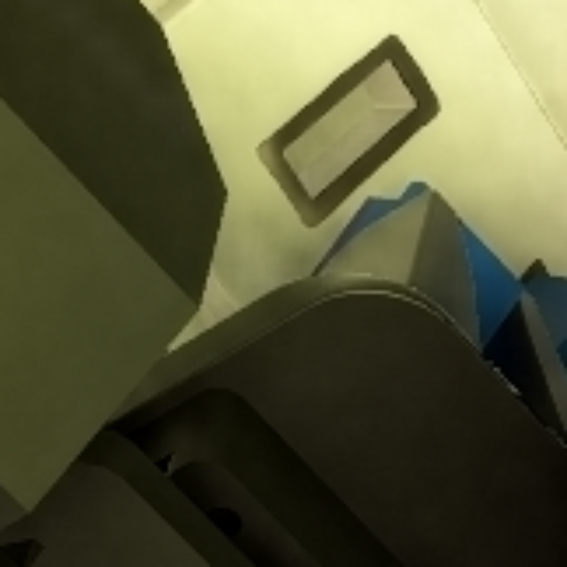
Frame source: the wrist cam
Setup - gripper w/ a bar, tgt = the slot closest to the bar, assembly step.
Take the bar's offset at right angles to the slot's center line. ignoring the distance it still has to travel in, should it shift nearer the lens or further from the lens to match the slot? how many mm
further from the lens, 8.4 mm

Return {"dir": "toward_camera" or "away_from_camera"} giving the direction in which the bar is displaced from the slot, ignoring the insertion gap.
{"dir": "toward_camera"}

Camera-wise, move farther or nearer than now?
Farther

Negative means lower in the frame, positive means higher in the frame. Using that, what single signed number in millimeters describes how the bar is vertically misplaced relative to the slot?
-17.4 mm

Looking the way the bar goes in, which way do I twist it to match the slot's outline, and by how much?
Clockwise, 11.5°

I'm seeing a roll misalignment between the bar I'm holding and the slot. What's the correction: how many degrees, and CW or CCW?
11.5° CW

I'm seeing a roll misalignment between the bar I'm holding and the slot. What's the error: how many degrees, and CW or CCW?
11.5° CCW
